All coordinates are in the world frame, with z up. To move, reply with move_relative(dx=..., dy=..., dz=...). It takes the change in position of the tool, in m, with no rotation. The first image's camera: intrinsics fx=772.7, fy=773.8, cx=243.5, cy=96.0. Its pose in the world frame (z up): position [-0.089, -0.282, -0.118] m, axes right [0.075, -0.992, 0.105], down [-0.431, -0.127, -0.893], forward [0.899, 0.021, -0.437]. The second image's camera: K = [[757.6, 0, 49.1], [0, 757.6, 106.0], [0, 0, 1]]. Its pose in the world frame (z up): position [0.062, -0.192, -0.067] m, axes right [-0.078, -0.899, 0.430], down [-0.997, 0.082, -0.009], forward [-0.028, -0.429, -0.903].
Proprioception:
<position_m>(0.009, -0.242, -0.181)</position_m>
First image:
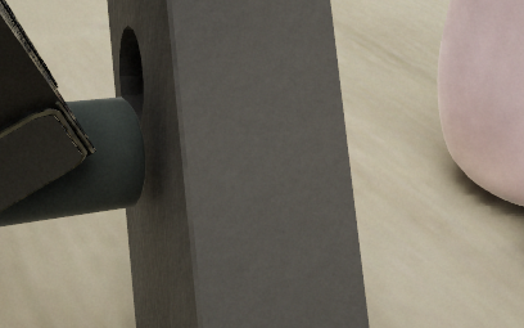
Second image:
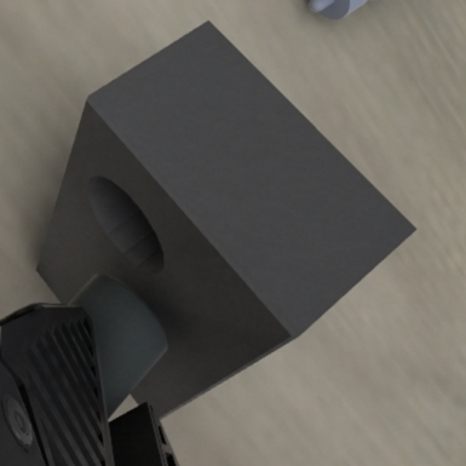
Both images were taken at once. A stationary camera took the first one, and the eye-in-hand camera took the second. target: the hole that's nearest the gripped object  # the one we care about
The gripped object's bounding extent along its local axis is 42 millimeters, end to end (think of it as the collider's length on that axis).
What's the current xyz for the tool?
(0.009, -0.242, -0.181)
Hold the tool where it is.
move_relative(dx=0.000, dy=0.000, dz=0.000)
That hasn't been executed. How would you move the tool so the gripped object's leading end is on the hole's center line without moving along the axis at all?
move_relative(dx=0.015, dy=0.007, dz=0.005)
